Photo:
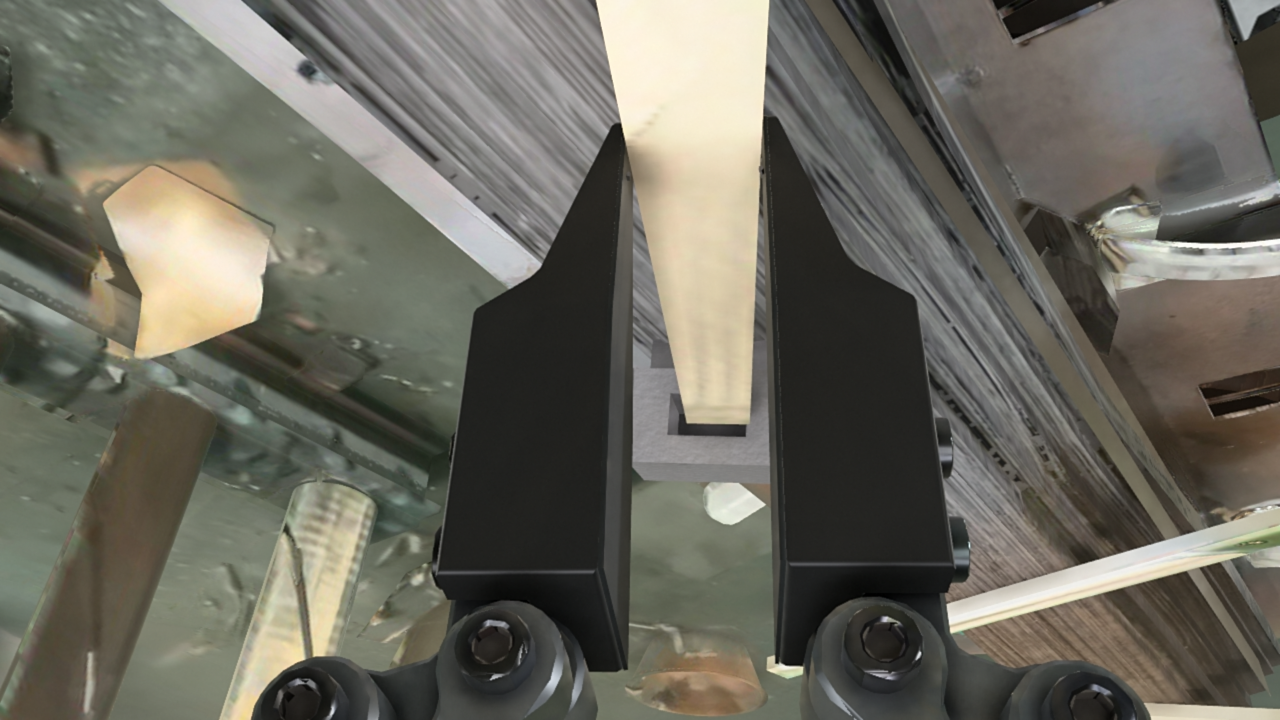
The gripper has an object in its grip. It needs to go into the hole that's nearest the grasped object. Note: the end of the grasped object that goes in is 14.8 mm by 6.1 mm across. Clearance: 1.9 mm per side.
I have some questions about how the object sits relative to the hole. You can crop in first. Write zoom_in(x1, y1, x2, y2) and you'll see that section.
zoom_in(610, 290, 820, 500)
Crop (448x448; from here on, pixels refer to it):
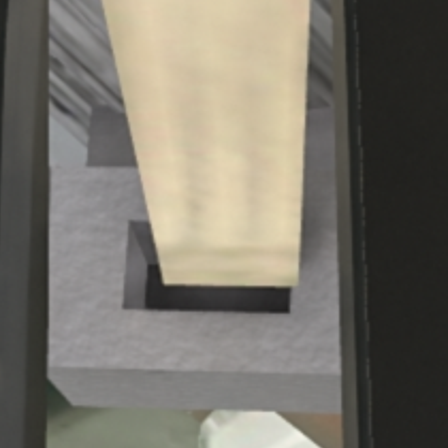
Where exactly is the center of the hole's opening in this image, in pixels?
(208, 266)
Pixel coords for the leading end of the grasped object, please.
(232, 258)
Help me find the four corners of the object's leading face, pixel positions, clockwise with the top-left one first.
(165, 230), (300, 232), (300, 286), (164, 284)
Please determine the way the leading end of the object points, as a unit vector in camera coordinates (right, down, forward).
[0.08, 0.27, 0.96]
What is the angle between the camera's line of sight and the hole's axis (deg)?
11°
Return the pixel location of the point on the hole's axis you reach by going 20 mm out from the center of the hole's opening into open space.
(198, 231)
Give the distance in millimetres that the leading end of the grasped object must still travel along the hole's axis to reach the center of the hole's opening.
Can't tell exactly from nearly end-on: about 0 to 16 mm. A side view would help.
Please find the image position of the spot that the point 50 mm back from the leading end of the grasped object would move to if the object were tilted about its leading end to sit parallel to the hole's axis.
(210, 155)
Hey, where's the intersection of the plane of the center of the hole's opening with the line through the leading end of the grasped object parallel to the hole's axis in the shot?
(233, 263)
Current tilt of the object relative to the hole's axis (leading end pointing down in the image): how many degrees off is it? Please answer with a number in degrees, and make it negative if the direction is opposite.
3
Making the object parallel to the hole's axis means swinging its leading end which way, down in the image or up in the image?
up
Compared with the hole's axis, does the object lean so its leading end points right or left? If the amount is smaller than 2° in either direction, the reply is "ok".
ok
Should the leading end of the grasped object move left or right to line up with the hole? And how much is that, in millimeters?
left, 2.7 mm
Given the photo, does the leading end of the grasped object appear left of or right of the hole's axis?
right
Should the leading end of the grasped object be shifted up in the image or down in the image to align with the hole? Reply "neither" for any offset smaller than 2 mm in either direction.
neither
